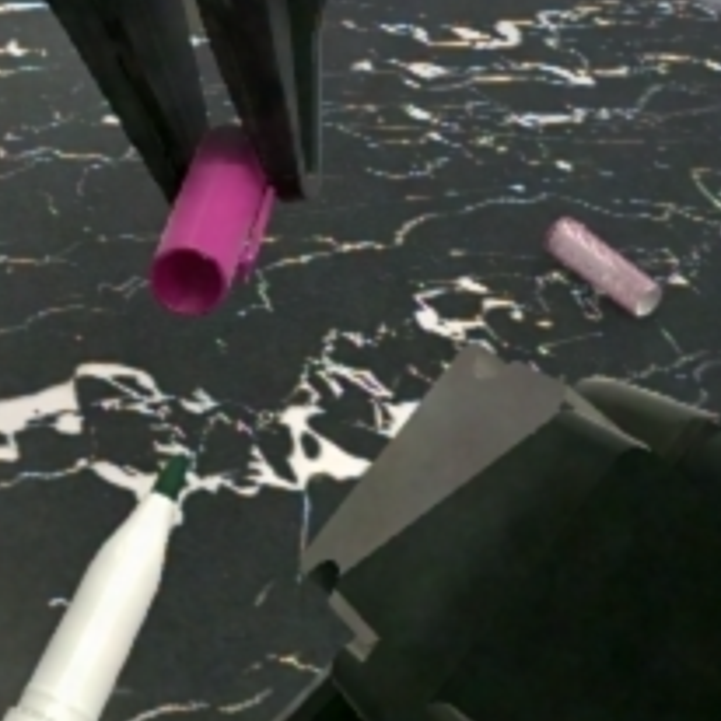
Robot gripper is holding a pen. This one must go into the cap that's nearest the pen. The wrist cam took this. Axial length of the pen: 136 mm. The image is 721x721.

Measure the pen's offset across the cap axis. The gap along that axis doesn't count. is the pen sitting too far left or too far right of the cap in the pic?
too far right
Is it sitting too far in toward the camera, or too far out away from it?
Too far out away from it
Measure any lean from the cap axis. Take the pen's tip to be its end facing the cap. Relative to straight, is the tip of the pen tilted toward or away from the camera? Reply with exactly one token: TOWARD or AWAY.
TOWARD
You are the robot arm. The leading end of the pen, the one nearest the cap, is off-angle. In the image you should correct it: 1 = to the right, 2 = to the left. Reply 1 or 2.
2
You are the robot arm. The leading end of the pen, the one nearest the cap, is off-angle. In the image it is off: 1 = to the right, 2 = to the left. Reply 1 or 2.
1
